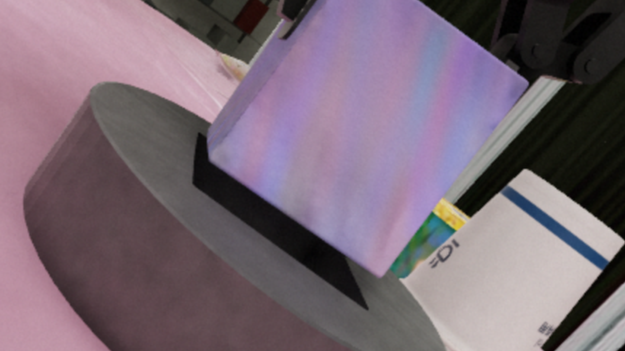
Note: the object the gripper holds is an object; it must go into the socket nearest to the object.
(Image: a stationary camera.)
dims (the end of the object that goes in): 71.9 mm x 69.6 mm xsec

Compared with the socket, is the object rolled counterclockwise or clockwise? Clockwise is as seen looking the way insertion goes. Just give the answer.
Clockwise
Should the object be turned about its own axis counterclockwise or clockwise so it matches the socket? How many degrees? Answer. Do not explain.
2° counterclockwise
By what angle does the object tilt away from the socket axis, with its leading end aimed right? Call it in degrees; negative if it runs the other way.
+3
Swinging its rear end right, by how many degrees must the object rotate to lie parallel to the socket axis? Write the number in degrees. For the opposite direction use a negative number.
+3
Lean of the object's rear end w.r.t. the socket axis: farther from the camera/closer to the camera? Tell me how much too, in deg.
4° farther
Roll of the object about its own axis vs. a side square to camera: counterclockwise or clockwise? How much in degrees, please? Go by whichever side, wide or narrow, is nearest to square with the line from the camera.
11° counterclockwise
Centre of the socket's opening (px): (273, 210)
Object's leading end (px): (282, 196)
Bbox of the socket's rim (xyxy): [186, 131, 369, 312]
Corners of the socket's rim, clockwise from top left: (198, 131), (335, 230), (369, 312), (186, 182)
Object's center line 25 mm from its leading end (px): (323, 140)
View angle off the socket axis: 77°
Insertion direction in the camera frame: [-0.59, 0.77, 0.23]
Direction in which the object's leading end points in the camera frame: [-0.57, 0.81, 0.15]
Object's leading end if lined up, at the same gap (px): (284, 197)
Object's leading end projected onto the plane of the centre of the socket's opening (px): (271, 209)
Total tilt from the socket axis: 5°
